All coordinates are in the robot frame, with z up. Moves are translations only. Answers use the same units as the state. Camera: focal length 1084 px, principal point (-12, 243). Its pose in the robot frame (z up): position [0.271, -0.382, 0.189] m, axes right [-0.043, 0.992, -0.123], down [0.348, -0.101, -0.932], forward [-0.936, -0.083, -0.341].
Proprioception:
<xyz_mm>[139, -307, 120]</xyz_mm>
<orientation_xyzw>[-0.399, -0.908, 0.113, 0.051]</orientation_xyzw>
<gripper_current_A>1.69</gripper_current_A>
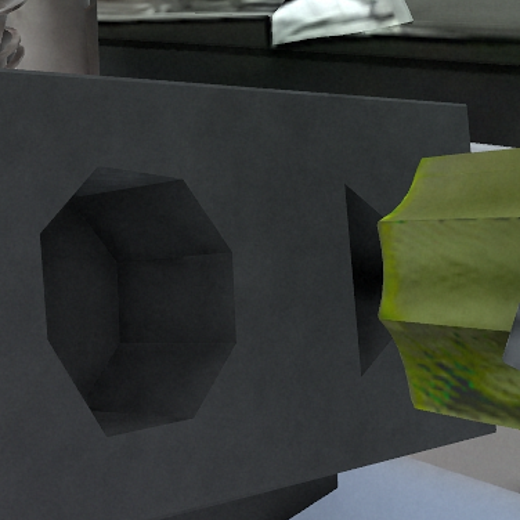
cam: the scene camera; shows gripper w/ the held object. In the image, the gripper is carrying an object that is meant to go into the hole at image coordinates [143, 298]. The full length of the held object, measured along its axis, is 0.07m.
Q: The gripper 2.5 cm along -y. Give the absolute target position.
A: [139, -332, 120]

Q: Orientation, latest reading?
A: [-0.399, -0.908, 0.113, 0.051]

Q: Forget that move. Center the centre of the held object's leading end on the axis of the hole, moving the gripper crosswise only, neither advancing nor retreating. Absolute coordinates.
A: [155, -328, 128]
